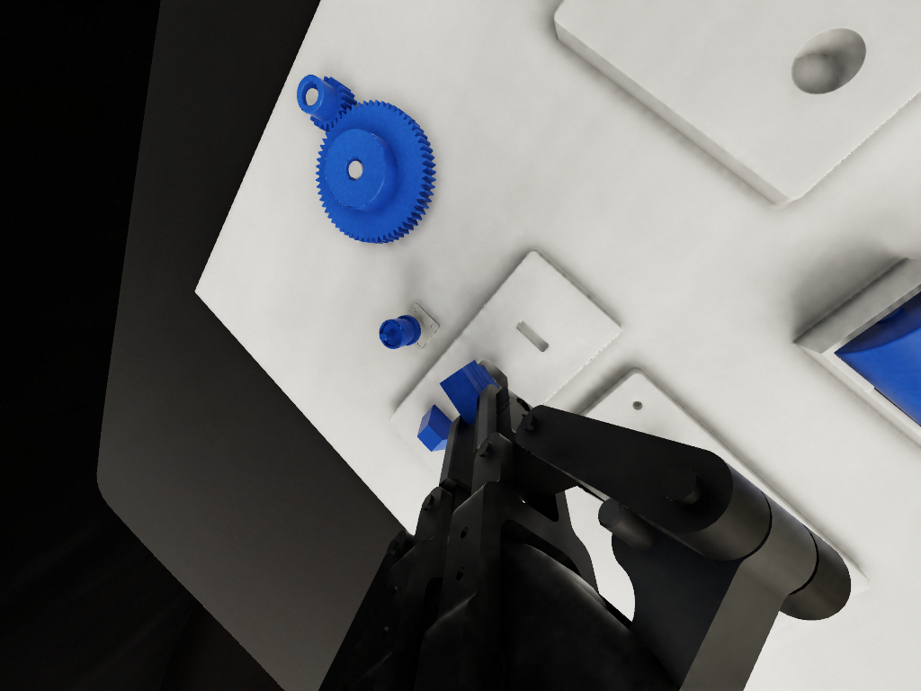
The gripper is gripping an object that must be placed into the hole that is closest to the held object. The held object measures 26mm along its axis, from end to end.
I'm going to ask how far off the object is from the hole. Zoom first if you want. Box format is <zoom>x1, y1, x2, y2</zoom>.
<zoom>420, 330, 520, 430</zoom>
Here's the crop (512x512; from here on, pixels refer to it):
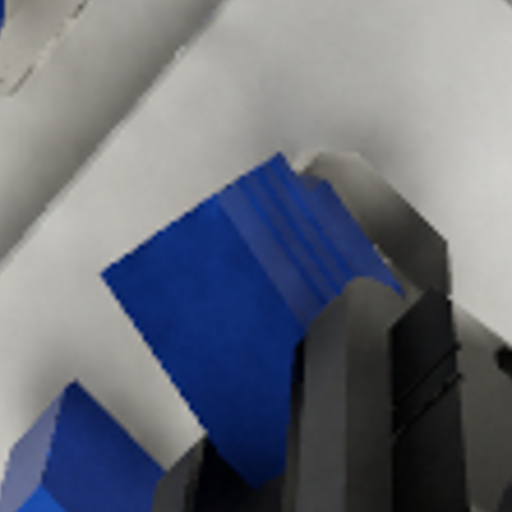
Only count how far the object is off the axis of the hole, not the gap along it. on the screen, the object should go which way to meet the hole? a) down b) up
b
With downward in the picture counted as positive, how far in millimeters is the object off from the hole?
+1.8 mm
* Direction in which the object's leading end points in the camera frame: [0.37, -0.17, 0.91]
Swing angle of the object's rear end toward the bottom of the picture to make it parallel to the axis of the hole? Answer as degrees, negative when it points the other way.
0
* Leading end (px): (331,259)
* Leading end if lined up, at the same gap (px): (356,243)
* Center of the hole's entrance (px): (366,234)
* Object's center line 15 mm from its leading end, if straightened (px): (274,307)
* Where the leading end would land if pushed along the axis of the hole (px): (341,251)
